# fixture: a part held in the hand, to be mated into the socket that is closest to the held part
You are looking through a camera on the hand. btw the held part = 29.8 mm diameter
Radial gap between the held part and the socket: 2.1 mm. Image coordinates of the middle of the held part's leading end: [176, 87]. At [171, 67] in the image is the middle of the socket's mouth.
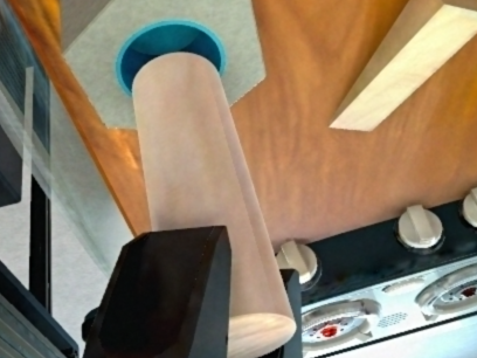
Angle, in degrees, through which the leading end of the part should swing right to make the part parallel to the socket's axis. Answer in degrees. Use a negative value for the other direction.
-0.3
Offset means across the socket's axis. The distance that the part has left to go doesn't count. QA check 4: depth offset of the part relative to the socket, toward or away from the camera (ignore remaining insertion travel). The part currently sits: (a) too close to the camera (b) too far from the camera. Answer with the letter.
b
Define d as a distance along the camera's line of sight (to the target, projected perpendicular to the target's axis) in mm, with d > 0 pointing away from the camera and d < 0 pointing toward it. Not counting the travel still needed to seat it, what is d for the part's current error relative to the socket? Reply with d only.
3.9
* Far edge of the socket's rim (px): [180, 102]
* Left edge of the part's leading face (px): [133, 96]
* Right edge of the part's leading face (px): [219, 77]
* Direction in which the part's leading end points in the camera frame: [-0.20, -0.76, 0.61]
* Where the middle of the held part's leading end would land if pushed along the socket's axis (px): [173, 76]
